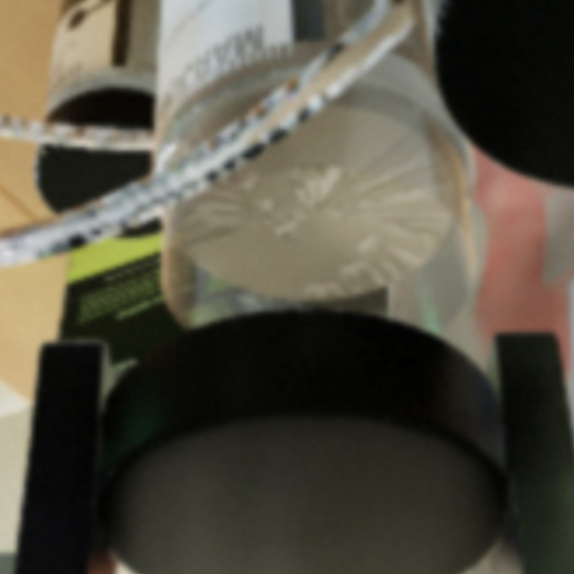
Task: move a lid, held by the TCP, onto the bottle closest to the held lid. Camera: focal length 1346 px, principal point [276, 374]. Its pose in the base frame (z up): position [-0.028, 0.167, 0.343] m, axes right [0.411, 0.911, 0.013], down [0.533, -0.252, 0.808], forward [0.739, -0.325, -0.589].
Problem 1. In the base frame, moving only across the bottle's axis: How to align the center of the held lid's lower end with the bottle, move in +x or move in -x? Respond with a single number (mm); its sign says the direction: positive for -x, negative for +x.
-3.7
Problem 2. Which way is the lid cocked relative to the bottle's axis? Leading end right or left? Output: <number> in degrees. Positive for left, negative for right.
0
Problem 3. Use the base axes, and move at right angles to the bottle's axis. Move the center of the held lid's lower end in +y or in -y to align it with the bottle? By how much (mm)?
+y, 1.4 mm
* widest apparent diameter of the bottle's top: 282 px
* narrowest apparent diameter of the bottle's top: 193 px
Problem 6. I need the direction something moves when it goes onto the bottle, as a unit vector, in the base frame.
[0.00, 0.00, -1.00]
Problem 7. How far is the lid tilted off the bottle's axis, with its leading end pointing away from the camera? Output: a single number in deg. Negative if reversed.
0
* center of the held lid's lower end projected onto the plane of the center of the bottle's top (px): [293, 196]
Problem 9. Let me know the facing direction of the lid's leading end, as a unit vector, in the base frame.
[0.01, 0.00, -1.00]
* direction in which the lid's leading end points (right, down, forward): [-0.01, -0.80, 0.60]
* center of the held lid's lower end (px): [300, 433]
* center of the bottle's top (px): [315, 211]
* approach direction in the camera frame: [-0.01, -0.81, 0.59]
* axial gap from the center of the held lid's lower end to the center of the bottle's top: 36.7 mm
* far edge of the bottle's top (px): [317, 301]
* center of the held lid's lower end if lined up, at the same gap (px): [324, 446]
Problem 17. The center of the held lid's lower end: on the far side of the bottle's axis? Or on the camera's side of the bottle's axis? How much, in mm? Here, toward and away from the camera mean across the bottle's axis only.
camera's side, 2.9 mm
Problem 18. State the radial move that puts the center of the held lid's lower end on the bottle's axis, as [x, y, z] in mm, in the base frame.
[3.7, 1.4, 0.0]
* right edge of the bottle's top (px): [457, 206]
